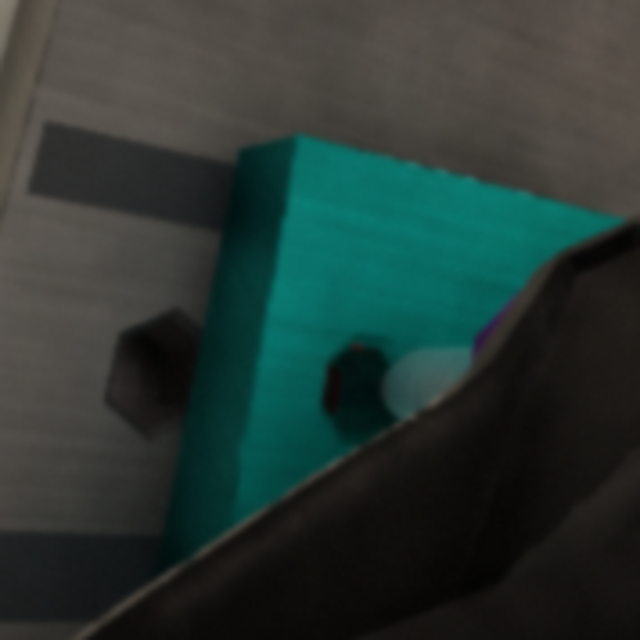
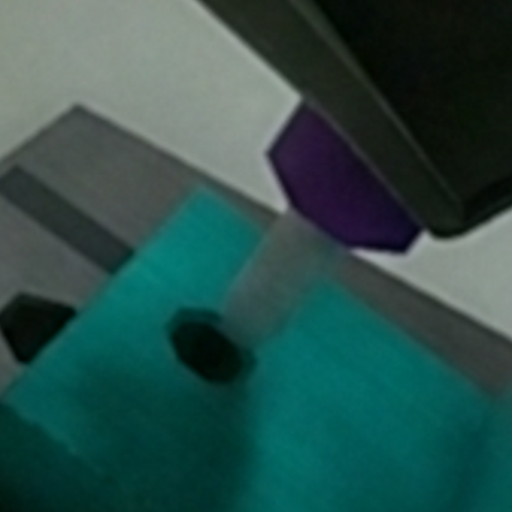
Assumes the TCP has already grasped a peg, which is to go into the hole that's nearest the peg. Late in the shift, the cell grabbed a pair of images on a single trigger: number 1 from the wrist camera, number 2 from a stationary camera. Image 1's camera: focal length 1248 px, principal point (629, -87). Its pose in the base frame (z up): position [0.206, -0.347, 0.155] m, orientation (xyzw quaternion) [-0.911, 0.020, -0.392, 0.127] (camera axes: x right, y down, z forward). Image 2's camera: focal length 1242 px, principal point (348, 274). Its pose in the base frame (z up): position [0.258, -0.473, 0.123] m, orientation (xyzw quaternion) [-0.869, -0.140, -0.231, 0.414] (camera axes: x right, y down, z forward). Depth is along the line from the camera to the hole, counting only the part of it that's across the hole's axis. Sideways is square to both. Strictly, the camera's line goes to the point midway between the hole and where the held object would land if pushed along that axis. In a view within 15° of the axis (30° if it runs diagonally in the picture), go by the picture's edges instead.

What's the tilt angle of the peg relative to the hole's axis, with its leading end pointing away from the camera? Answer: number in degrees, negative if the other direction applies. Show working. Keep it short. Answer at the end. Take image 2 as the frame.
If it were straight, the peg would be seen about 51° from end-on
It's seen about 51° from end-on
Its tail end leans 51 - 51 = 0°
Final answer: 0

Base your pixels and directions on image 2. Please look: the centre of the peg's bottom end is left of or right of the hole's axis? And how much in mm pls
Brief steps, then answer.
Leading end at (240, 332), hole at (211, 345)
Gap along the axis ≈ 3.9 mm
Pushed straight in, it lands at (225, 353)
Its miss has a component of 15.3 px right
Scale that way ≈ 8.49 px/mm
Offset = 15.3 / 8.49 = 1.8 mm
Final answer: 1.8 mm right
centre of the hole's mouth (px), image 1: (366, 388)
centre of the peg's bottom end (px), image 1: (399, 387)
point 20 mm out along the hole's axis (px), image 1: (478, 389)
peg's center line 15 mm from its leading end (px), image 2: (303, 246)
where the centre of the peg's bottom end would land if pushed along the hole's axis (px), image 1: (379, 387)
